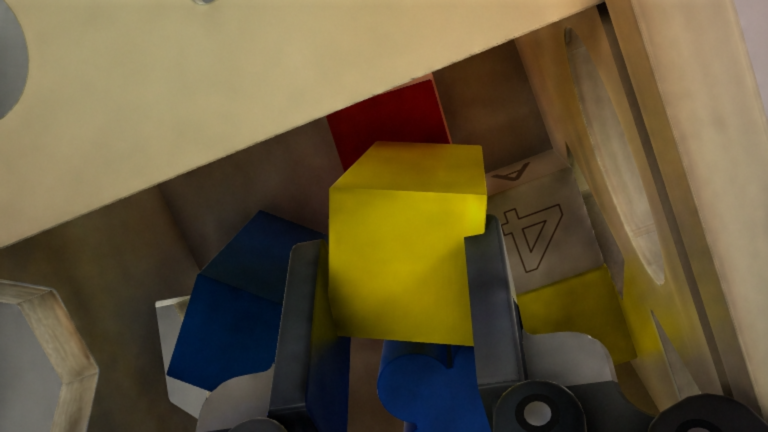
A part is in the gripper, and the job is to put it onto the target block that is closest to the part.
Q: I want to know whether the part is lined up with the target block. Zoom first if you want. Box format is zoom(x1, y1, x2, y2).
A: zoom(220, 0, 640, 420)
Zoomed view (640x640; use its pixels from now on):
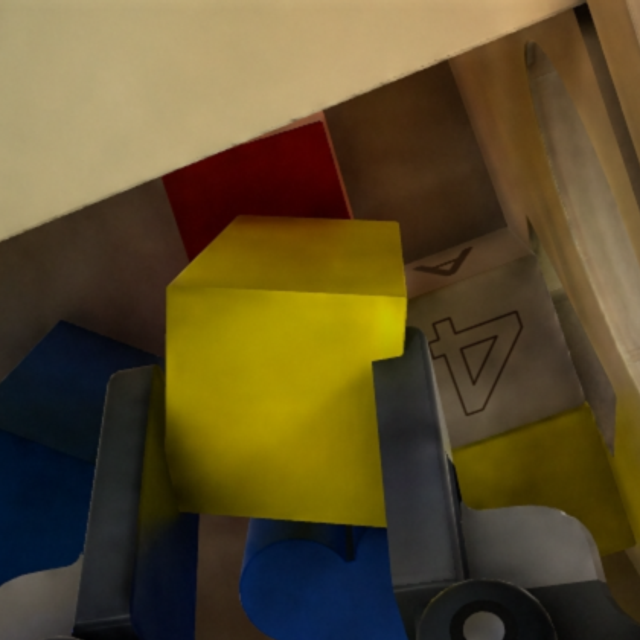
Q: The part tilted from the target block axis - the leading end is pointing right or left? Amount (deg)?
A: Right, 3.0 degrees
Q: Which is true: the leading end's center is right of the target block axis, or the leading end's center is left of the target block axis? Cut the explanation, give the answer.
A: Right
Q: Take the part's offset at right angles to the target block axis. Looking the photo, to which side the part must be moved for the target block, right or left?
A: Left
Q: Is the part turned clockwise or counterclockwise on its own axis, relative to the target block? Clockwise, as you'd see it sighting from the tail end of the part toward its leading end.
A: Clockwise
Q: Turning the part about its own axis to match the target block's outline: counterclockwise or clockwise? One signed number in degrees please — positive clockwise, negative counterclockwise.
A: -19.0
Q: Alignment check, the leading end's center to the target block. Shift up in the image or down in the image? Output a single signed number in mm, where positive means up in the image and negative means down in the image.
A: -0.6
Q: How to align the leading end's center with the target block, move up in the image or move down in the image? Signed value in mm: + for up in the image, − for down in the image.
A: -0.6
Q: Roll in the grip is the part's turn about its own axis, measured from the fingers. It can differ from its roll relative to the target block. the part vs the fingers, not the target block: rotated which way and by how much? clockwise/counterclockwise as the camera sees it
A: clockwise, 13.5°
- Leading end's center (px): [313, 303]
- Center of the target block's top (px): [288, 305]
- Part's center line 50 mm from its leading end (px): [287, 395]
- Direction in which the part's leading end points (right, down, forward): [0.13, -0.26, 0.96]
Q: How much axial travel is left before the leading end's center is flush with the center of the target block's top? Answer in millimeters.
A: Hard to tell from nearly end-on: about 0 to 13 mm. A side view would settle it.
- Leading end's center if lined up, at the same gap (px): [288, 306]
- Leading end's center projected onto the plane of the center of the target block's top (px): [313, 302]
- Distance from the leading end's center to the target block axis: 4.5 mm
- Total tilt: 3.0 degrees
